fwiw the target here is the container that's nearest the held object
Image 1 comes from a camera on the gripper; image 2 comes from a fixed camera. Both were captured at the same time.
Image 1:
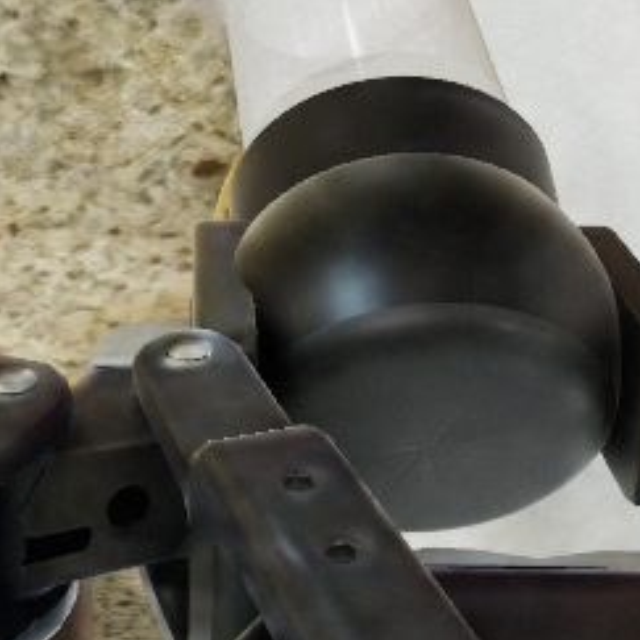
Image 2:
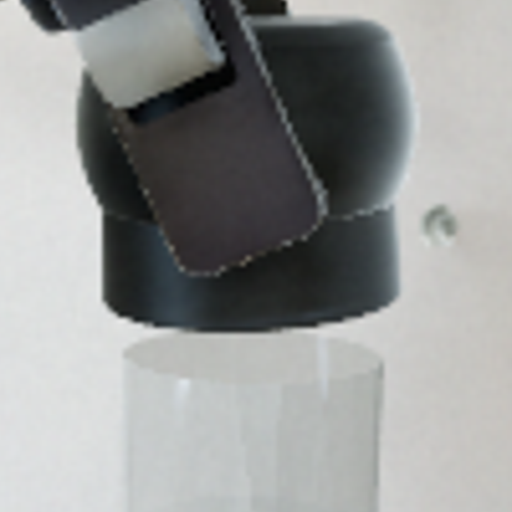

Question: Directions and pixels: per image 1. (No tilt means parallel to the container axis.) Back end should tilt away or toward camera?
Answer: away

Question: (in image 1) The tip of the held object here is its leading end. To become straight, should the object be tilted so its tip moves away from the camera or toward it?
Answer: It should be tilted so its tip moves toward the camera.

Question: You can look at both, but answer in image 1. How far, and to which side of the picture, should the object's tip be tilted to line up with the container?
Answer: 4° to the left

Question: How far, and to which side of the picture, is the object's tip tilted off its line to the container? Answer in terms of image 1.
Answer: 4° to the right
